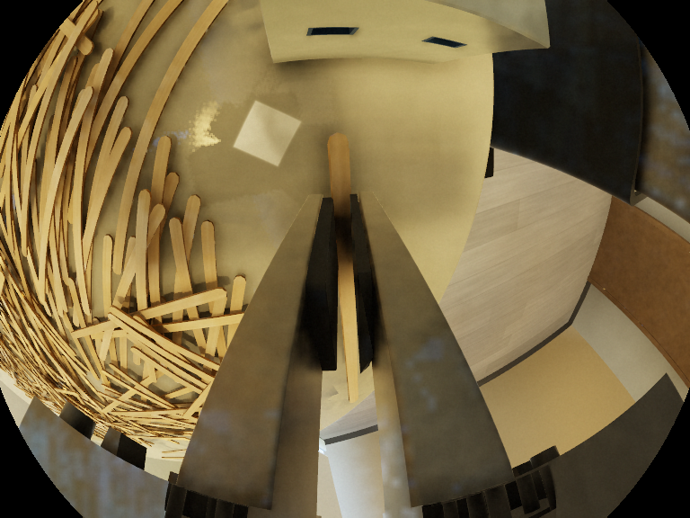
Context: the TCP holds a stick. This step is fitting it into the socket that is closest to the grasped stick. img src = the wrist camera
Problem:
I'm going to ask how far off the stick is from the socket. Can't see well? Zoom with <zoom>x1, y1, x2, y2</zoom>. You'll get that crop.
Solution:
<zoom>160, 0, 450, 290</zoom>
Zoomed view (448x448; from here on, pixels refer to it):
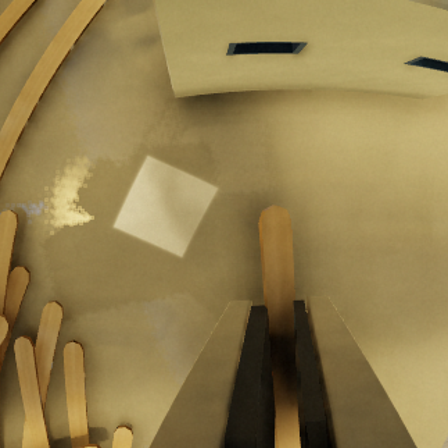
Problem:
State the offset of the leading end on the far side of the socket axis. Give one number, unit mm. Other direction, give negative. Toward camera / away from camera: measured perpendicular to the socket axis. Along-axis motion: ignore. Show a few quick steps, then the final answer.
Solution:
Leading end at [274, 205], socket at [266, 48]
Gap along the axis ≈ 26.9 mm
Pushed straight in, it lands at [263, 55]
Its miss has a component of 6.8 px away from the camera
Scale that way ≈ 1.77 px/mm
Offset = 6.8 / 1.77 = 3.8 mm
=> 3.8
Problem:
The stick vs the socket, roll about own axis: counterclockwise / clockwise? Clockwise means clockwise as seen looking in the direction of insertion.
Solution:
clockwise
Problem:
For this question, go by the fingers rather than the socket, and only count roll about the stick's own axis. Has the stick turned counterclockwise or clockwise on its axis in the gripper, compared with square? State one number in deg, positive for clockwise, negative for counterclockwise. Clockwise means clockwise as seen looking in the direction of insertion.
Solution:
27
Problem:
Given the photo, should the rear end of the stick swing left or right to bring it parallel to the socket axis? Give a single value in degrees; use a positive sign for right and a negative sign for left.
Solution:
1
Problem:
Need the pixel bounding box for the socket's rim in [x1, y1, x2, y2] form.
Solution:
[233, 43, 300, 54]
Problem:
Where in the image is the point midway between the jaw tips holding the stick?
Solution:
[282, 357]
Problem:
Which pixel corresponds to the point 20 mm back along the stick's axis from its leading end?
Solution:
[280, 314]
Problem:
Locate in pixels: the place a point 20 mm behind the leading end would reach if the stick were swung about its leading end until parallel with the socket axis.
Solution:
[281, 314]
